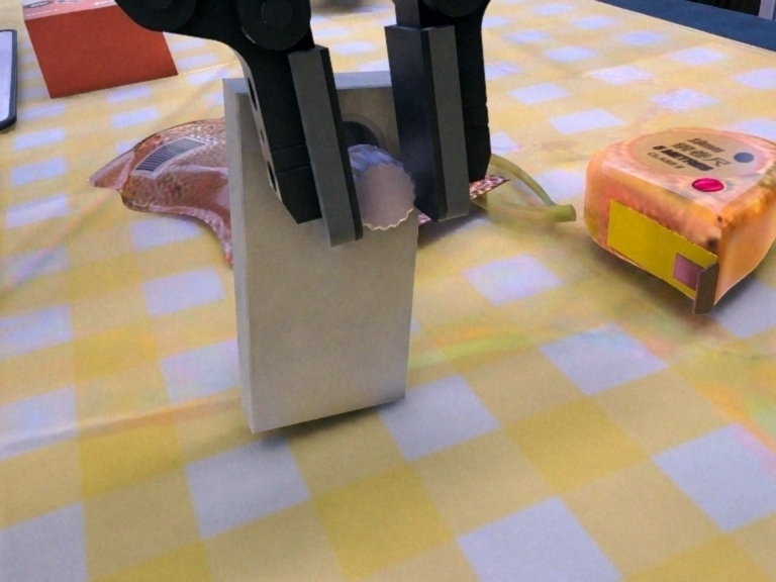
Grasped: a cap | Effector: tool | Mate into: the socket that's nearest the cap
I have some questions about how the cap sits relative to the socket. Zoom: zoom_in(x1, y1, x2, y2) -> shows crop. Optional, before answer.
zoom_in(270, 80, 450, 260)
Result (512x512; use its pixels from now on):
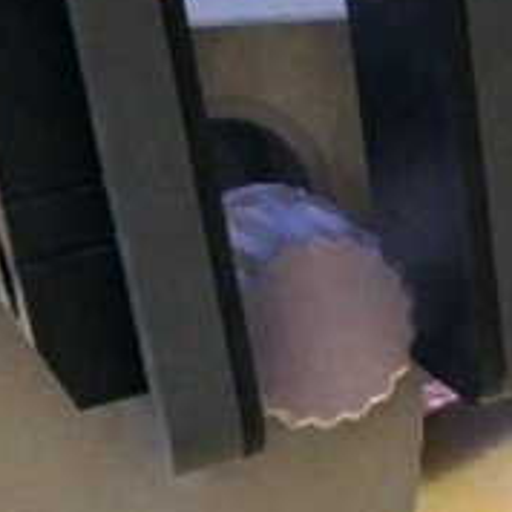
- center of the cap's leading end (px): (265, 292)
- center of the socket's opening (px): (213, 225)
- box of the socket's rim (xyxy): [109, 117, 314, 327]
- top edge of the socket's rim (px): (210, 118)
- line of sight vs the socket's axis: 28 deg
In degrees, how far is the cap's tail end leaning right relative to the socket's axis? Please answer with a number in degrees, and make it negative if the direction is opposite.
-6
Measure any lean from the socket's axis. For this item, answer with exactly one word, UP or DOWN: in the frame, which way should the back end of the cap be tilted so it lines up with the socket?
DOWN
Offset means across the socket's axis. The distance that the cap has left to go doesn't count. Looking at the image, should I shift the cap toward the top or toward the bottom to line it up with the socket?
Shift it toward the top of the image.
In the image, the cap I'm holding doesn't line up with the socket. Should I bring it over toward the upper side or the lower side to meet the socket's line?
upper
